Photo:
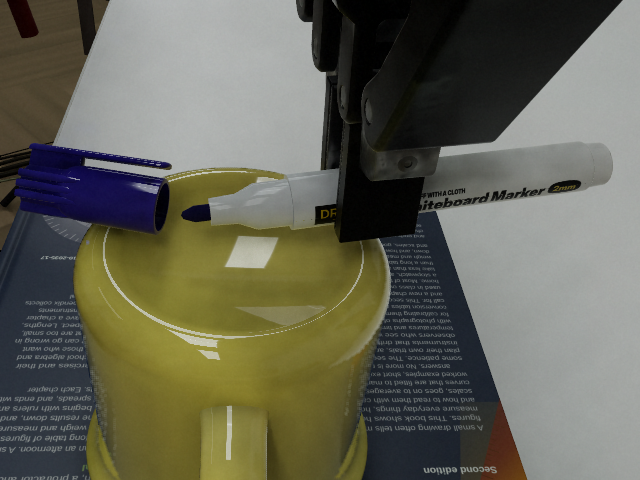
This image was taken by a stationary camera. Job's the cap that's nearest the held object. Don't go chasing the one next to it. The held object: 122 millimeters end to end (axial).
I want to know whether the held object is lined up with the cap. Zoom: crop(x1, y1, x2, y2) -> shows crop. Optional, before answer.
crop(110, 120, 290, 300)
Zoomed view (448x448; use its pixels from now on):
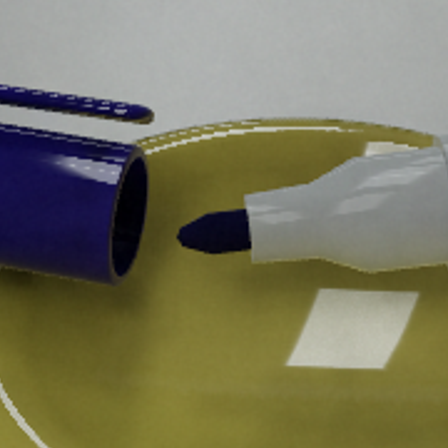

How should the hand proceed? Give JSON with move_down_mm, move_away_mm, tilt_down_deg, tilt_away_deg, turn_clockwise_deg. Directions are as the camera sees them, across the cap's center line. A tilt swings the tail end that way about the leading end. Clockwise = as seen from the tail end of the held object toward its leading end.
{"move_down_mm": -1.4, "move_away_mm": 8.4, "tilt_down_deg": 17, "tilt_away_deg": -13, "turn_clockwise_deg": 0}
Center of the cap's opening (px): (129, 216)
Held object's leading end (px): (176, 238)
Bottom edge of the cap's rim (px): (119, 276)
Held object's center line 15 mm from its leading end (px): (319, 220)
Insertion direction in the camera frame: [-0.99, -0.17, 0.02]
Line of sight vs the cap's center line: 76°
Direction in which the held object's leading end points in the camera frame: [-0.97, 0.13, -0.19]
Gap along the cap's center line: 7.2 mm
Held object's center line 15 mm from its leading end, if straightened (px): (317, 262)
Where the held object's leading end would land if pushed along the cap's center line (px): (108, 226)
